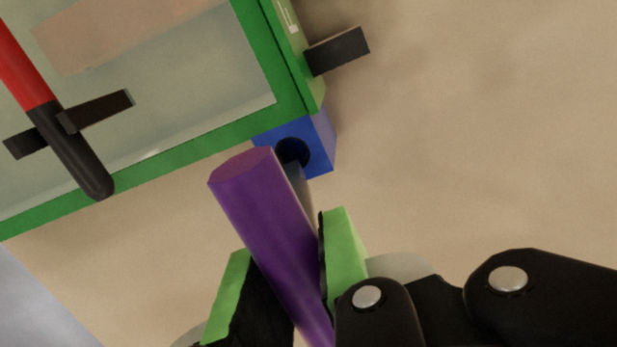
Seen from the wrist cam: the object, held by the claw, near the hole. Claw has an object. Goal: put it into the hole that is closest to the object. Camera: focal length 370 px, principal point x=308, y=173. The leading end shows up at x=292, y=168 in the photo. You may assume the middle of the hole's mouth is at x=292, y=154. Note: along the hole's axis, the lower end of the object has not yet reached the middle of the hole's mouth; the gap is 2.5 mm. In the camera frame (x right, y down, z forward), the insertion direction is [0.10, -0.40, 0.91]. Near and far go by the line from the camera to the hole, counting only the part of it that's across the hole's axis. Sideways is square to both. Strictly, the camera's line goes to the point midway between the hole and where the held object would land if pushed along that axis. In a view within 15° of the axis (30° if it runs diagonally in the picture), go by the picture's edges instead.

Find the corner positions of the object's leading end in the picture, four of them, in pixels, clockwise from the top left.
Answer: x=282, y=164, x=296, y=158, x=303, y=171, x=288, y=178

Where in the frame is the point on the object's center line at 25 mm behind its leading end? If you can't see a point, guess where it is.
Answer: x=295, y=192

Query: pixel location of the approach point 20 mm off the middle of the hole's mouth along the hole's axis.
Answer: x=284, y=172

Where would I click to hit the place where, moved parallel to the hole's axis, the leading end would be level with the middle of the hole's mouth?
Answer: x=293, y=165

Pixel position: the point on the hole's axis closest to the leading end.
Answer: x=291, y=156

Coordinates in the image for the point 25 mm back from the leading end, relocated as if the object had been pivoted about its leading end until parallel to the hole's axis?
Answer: x=283, y=194

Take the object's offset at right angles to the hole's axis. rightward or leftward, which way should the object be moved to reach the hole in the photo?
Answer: leftward

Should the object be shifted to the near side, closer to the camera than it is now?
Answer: Yes

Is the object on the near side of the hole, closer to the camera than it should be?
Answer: No

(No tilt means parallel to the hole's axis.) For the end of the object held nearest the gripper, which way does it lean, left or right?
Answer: right

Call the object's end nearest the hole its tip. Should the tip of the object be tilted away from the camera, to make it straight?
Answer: No

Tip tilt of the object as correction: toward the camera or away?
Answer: As correction, the tip should be tilted 5° toward the camera.
